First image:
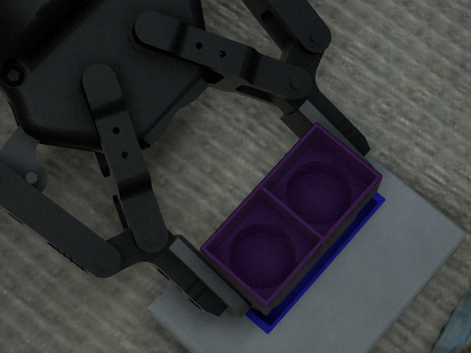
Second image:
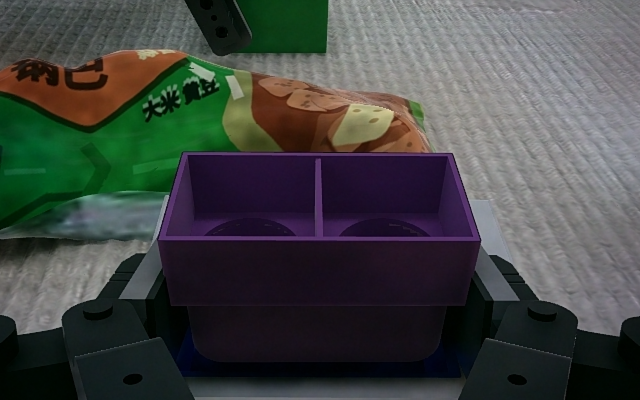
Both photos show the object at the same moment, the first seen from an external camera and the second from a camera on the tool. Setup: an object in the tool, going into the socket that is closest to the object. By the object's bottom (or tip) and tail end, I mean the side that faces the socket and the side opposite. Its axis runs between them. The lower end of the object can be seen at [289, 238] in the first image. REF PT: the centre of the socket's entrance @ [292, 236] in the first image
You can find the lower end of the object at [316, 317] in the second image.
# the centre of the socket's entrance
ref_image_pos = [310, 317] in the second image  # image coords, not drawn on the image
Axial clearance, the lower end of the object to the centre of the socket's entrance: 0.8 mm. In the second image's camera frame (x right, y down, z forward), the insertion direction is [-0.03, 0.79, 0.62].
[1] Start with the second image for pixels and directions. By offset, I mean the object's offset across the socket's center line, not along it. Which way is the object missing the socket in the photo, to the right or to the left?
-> It's missing it to the right.
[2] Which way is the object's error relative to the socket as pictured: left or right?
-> Right
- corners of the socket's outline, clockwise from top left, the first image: [314, 150], [378, 202], [270, 326], [205, 270]
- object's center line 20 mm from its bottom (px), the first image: [290, 225]
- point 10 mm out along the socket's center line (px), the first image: [293, 230]
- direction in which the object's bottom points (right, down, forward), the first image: [0.02, 0.29, 0.96]
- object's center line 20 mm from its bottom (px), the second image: [317, 258]
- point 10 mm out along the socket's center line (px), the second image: [311, 290]
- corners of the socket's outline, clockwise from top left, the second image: [191, 270], [427, 272], [448, 372], [170, 371]
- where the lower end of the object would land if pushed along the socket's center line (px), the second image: [316, 319]
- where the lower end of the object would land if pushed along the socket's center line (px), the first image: [289, 238]
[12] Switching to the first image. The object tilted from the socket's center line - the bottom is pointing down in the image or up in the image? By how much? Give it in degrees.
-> 0°
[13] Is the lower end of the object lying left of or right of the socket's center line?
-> left
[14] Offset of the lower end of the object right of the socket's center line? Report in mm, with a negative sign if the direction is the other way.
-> -1
